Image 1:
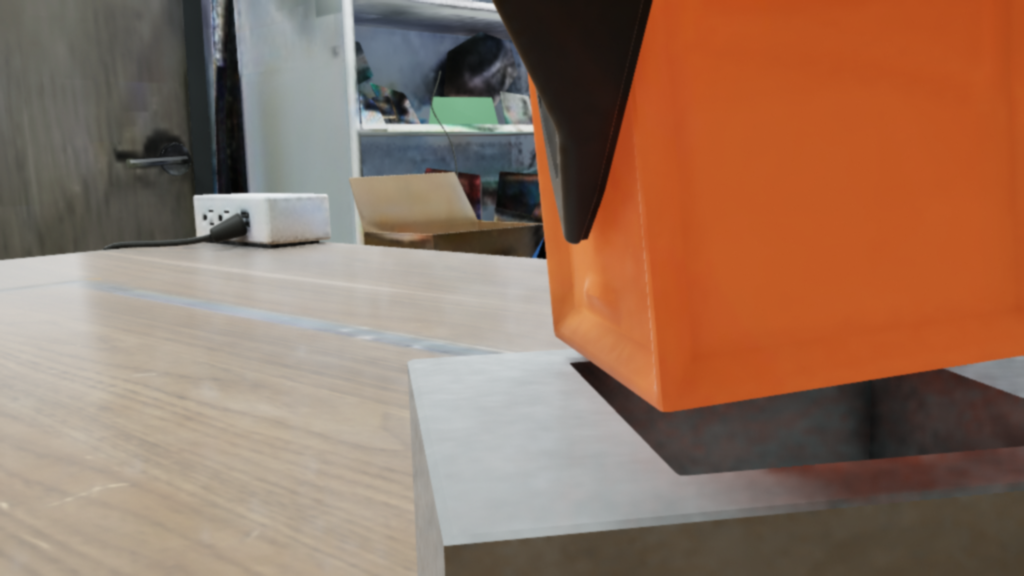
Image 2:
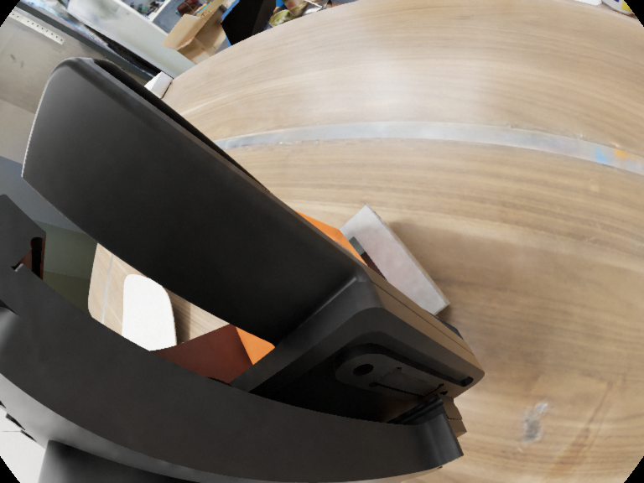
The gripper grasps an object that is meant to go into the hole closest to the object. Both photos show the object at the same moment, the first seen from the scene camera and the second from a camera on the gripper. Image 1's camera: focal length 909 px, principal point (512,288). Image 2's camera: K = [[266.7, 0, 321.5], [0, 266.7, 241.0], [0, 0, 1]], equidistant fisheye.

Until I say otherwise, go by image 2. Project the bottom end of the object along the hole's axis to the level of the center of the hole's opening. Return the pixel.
(337,294)
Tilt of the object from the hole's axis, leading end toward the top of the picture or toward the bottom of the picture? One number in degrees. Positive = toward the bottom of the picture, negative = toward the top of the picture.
-1.5
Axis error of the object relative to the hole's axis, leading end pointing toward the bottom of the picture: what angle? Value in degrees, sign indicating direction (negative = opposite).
-1.5
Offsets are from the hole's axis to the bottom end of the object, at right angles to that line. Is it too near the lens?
No
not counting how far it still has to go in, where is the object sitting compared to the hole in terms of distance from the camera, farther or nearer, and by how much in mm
farther, 5 mm
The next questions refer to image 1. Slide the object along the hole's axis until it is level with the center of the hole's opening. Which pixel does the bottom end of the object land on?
(771,384)
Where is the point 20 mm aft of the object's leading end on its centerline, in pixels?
(762,206)
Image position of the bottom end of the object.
(771,342)
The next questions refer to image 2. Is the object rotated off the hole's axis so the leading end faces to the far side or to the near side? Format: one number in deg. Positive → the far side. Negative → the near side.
-4.2
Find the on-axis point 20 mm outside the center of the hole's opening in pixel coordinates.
(328,299)
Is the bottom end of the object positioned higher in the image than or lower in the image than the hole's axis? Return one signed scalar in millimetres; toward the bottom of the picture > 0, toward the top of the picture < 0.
-3
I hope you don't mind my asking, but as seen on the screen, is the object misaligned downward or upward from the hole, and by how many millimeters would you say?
Upward, 3 mm
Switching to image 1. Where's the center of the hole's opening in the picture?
(799,393)
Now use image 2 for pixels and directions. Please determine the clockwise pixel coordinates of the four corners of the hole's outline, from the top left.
(291,290), (353,235), (409,310), (333,362)
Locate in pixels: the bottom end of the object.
(332,293)
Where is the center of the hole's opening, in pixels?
(344,300)
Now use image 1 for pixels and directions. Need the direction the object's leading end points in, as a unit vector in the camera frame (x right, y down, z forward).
[0.11, 0.99, 0.14]
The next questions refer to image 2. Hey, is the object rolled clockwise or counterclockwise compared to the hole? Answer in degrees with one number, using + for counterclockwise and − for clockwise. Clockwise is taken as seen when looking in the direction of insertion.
1.8
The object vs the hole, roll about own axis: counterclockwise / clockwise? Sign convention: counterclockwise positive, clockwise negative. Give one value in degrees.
1.8
